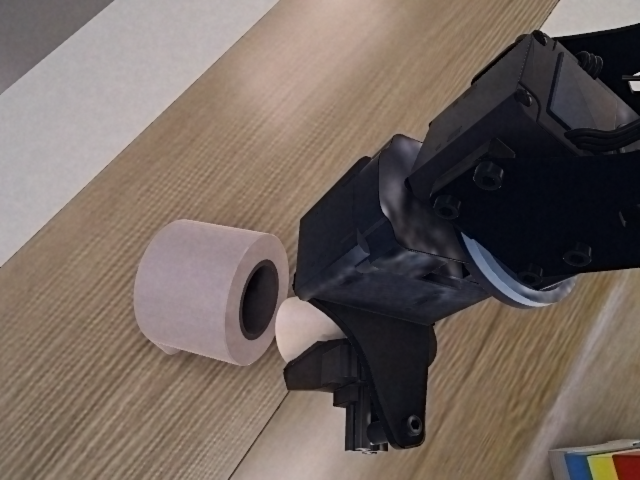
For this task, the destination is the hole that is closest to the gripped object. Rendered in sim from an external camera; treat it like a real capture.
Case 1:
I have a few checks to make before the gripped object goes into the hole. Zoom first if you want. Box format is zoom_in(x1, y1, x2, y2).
zoom_in(150, 260, 350, 460)
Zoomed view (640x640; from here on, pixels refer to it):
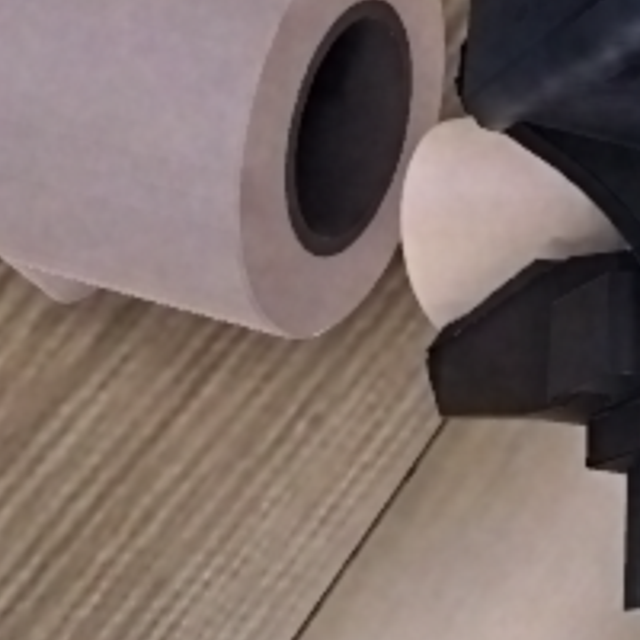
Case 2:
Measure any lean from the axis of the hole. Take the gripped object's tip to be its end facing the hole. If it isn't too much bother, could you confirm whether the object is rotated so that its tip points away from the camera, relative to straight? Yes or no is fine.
Yes
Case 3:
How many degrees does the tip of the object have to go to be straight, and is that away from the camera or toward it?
12°, toward the camera
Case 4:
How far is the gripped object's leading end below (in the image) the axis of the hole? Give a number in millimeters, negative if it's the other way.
10.0
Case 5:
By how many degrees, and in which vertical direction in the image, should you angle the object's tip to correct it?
16° up
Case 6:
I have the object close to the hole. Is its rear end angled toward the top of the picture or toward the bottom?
Top
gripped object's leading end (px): (461, 231)
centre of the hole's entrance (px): (352, 127)
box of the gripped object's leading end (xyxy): [398, 120, 519, 344]
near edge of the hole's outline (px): (302, 113)
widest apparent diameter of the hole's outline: 227 px
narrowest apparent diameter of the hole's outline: 99 px
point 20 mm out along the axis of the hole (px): (489, 157)
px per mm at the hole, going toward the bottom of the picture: 7.6
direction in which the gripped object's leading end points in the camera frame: [-0.86, 0.17, 0.47]
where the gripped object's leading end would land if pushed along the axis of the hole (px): (341, 202)
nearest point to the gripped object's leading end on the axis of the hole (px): (473, 153)
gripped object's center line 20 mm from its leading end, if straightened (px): (605, 265)
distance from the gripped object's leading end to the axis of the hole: 10.2 mm
